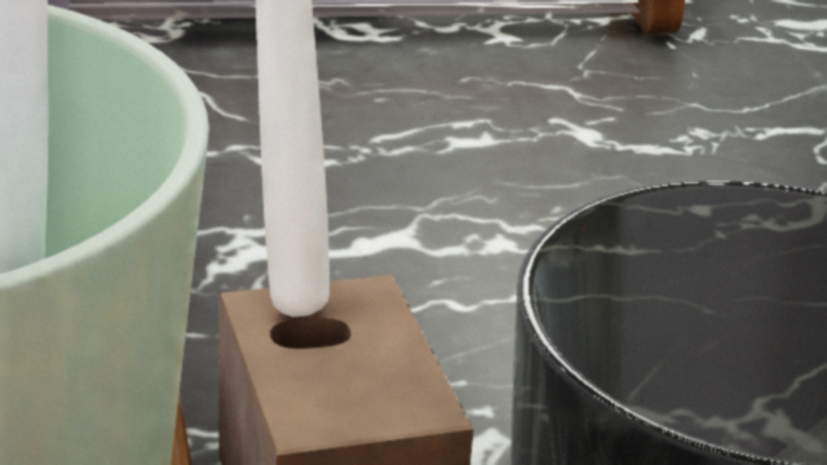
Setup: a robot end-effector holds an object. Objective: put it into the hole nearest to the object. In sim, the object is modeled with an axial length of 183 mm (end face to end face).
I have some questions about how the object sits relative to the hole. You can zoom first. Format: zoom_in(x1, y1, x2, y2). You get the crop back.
zoom_in(140, 130, 450, 440)
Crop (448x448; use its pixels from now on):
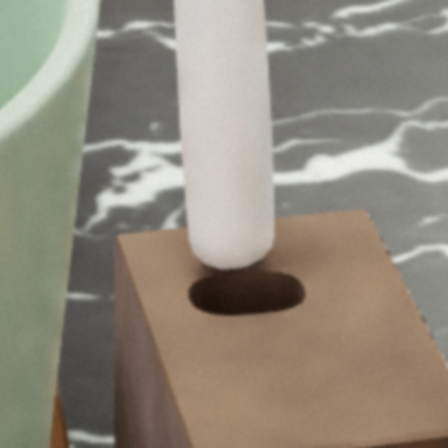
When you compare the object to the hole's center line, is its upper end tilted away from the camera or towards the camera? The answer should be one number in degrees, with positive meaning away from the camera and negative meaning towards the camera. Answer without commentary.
11.2
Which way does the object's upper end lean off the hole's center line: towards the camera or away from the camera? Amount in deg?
Away, 11.2°
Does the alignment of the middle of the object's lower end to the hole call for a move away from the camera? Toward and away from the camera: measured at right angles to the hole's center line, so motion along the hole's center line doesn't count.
No
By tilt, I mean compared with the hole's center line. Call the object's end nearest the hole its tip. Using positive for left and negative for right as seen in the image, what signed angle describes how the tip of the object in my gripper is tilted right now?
-4.7°
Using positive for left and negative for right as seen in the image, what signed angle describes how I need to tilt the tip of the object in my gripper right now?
4.7°
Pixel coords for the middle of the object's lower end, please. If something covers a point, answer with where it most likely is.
[233, 268]
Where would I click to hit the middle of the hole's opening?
[247, 293]
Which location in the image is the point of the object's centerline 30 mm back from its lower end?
[223, 81]
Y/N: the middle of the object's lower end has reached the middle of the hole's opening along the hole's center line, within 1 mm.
Yes
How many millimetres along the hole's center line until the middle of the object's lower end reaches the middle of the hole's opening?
0 mm
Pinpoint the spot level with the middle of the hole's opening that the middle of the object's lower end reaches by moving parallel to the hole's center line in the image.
[233, 269]
